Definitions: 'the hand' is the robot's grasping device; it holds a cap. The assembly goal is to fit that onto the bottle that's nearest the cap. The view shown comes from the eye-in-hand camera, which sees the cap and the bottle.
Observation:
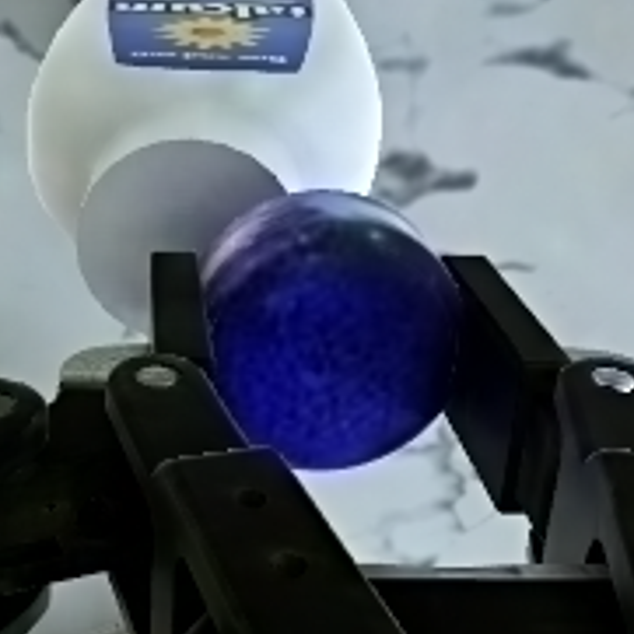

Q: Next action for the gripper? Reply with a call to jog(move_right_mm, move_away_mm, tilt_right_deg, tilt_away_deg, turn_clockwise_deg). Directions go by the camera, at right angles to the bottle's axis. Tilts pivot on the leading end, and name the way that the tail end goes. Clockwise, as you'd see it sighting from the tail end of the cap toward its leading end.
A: jog(-19.7, -7.0, -7, 3, 0)
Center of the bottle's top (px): (187, 245)
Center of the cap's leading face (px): (312, 310)
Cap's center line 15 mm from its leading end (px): (331, 355)
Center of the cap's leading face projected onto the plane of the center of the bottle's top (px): (310, 287)
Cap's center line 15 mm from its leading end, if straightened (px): (317, 360)
